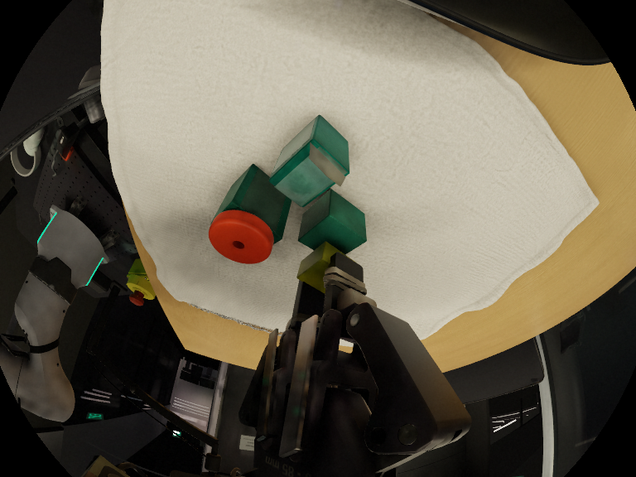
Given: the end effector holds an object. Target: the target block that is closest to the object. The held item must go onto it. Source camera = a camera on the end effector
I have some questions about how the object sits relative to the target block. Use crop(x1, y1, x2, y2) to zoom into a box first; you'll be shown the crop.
crop(280, 190, 400, 310)
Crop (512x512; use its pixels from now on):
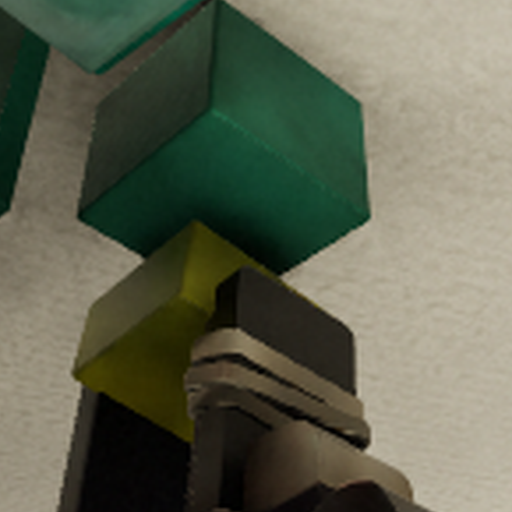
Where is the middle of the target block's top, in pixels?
(221, 220)
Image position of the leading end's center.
(215, 313)
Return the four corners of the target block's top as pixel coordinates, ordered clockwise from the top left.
(71, 220), (210, 107), (374, 221), (231, 310)
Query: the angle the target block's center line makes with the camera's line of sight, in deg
49.0
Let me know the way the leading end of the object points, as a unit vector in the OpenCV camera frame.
[0.15, -0.66, 0.74]
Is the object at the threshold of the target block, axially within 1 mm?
no
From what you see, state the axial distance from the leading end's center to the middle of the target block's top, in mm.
5.9
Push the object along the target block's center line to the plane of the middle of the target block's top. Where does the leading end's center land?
(217, 282)
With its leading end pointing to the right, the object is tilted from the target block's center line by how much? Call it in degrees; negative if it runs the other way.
4.1
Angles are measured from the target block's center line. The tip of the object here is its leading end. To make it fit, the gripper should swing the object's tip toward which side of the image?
Left
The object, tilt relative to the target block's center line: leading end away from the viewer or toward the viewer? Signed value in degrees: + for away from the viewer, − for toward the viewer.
6.5
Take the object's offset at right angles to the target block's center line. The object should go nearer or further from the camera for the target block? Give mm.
Nearer, 14.8 mm.
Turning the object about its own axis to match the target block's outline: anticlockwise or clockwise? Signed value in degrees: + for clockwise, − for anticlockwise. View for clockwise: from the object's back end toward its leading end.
1.9
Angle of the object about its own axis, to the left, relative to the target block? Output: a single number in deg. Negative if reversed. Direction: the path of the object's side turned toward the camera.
1.9
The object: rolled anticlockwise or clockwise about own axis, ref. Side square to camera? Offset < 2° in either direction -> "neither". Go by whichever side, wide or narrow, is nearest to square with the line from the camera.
clockwise
